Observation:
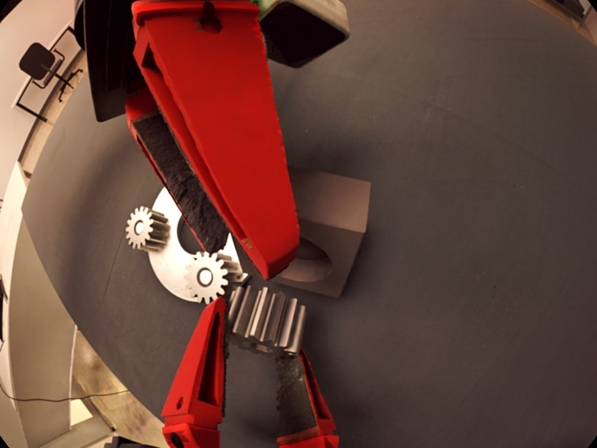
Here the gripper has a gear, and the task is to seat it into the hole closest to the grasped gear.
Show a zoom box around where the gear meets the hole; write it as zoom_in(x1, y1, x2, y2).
zoom_in(190, 190, 380, 380)
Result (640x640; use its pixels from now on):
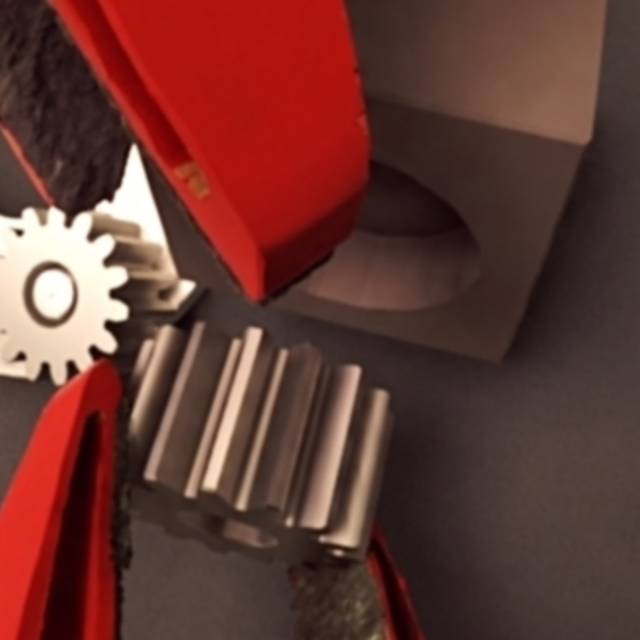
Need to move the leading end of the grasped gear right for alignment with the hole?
yes
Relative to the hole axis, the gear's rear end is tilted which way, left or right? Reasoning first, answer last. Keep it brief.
Leading end at [267, 386]
20 mm back along its center line: [235, 498]
If it were straight, that would be at [227, 498]
The difference has a component of 7.8 px right
At about 6.52 px/mm, that's 7.8 / 6.52 = 1.2 mm
Its rear end leans asin(1.2 / 20) = 3° that way, so its leading end points left
=> right
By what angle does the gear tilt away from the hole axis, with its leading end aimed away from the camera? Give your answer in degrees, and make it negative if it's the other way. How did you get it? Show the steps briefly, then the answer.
Leading end at [267, 386]
20 mm back along its center line: [235, 498]
If it were straight, that would be at [227, 498]
The difference has a component of 1.5 px towards the camera
At about 1.16 px/mm, that's 1.5 / 1.16 = 1.3 mm
Its rear end leans asin(1.3 / 20) = 4° that way, so its leading end points away from the camera
=> 4
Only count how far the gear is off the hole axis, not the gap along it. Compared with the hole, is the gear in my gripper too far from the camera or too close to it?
It's too far from the camera.
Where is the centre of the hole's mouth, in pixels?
[336, 235]
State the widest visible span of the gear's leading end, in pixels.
257 px
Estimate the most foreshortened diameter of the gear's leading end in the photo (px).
98 px
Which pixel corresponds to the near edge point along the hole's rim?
[365, 155]
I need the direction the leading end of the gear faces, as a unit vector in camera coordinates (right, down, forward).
[0.19, -0.72, 0.66]
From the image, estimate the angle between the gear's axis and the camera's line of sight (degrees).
68 degrees
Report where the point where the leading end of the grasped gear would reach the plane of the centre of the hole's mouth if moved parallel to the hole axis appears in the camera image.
[303, 285]
